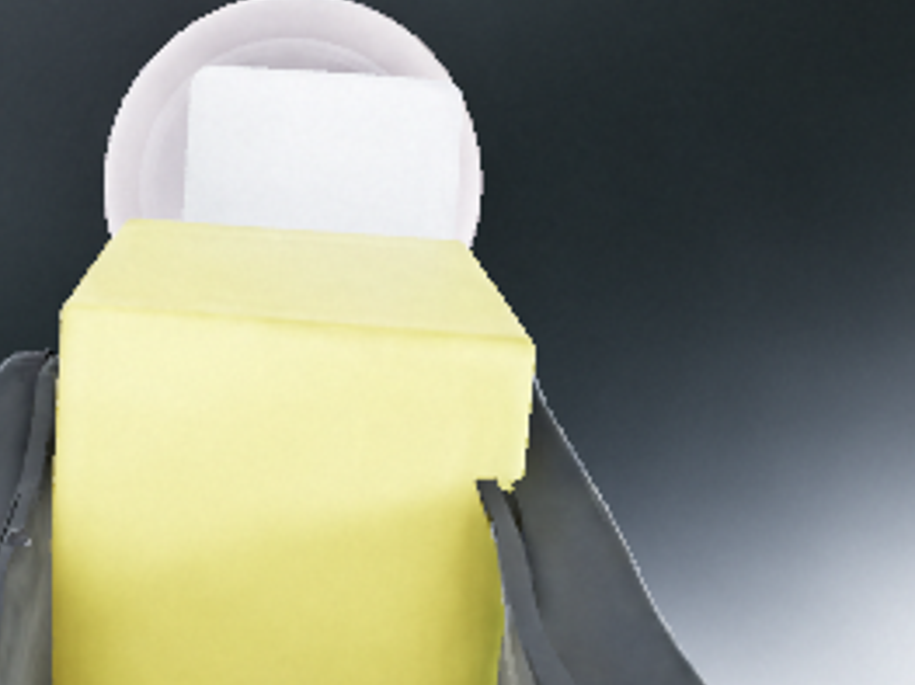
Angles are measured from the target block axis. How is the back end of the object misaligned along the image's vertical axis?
Tilted down
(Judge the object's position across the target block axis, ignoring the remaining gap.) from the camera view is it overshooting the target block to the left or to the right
to the left
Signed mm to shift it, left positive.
-3.9 mm
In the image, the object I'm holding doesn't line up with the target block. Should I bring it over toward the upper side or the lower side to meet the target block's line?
upper
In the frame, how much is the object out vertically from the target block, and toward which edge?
17.6 mm, toward the bottom edge
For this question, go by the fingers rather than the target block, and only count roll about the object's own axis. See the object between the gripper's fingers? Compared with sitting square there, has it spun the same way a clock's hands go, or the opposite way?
It has spun the same way as a clock's hands, by 7°.
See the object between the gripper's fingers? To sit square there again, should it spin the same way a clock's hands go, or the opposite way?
It should spin the opposite way to a clock's hands, by 7°.
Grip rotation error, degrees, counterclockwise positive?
-7°
